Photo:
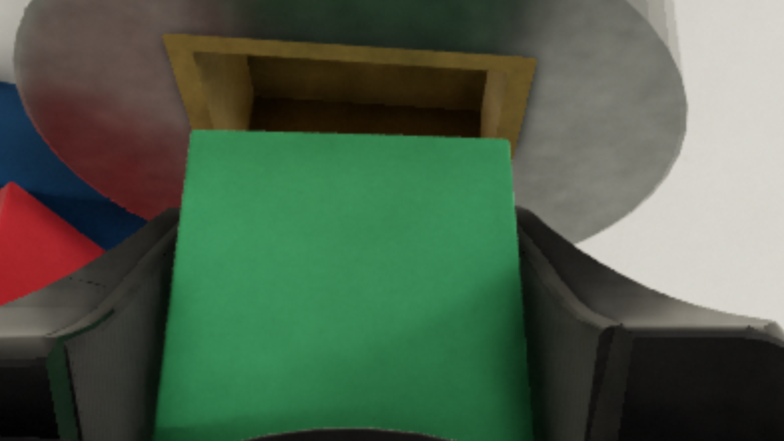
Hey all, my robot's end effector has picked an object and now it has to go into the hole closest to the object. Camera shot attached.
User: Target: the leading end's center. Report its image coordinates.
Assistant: (349, 207)
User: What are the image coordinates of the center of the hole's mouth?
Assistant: (353, 146)
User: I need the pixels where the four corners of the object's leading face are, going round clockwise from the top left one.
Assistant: (190, 126), (510, 136), (468, 268), (222, 263)
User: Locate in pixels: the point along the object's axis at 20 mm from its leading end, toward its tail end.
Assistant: (346, 313)
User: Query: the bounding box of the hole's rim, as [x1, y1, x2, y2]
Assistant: [191, 50, 508, 219]
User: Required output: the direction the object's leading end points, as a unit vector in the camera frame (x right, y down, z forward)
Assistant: [-0.02, -0.86, 0.51]
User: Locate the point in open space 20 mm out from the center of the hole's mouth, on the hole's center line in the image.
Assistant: (343, 242)
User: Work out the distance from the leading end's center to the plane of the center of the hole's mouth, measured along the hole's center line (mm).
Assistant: 13
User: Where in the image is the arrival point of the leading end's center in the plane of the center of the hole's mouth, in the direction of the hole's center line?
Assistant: (356, 145)
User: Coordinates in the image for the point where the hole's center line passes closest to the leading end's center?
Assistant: (347, 208)
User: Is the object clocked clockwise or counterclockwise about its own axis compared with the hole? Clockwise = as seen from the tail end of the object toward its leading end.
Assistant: clockwise
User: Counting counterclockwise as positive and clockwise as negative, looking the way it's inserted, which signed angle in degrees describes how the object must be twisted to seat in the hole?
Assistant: 3°
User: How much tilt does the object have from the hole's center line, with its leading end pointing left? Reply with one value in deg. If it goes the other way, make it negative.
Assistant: 4
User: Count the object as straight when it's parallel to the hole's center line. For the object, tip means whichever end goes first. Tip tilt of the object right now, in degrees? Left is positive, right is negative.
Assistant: +4°
